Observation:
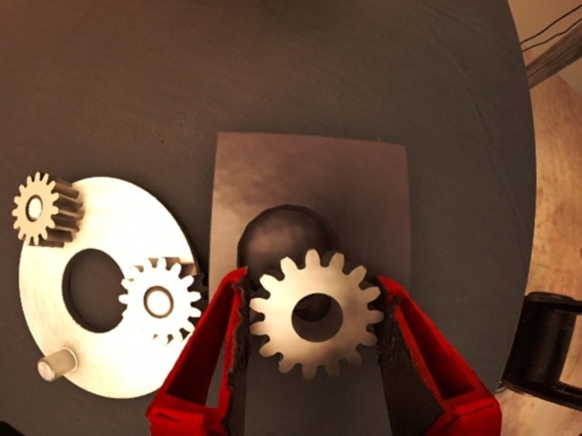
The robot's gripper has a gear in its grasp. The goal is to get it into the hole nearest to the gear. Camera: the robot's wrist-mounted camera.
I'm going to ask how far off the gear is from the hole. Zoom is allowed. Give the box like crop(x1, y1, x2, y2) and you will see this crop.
crop(130, 140, 410, 420)
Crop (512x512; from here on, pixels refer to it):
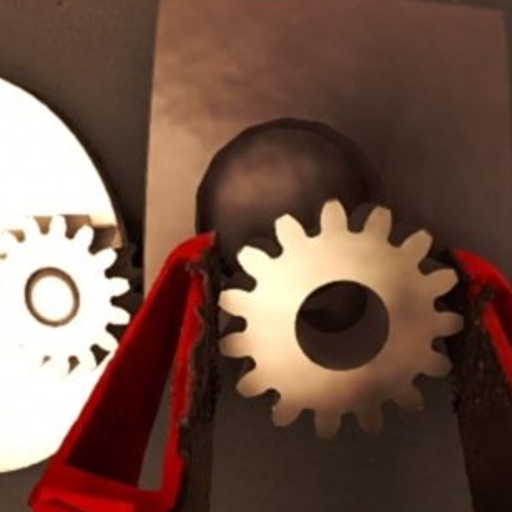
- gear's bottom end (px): [332, 298]
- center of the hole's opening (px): [292, 215]
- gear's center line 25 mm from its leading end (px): [342, 325]
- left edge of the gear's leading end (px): [232, 298]
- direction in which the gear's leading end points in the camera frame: [0.01, 0.11, 0.99]
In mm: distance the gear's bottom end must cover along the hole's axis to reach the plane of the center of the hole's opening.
Hard to tell from nearly end-on: roughly 11 to 25 mm. A side view would settle it.
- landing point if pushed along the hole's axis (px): [321, 289]
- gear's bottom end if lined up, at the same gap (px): [299, 215]
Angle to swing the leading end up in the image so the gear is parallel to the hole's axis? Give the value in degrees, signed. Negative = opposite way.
-1
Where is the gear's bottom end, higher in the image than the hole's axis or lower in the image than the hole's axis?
lower
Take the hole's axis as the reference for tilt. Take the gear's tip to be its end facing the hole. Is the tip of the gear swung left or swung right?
It's swung right.
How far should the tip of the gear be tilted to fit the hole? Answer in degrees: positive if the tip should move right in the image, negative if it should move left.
-6°
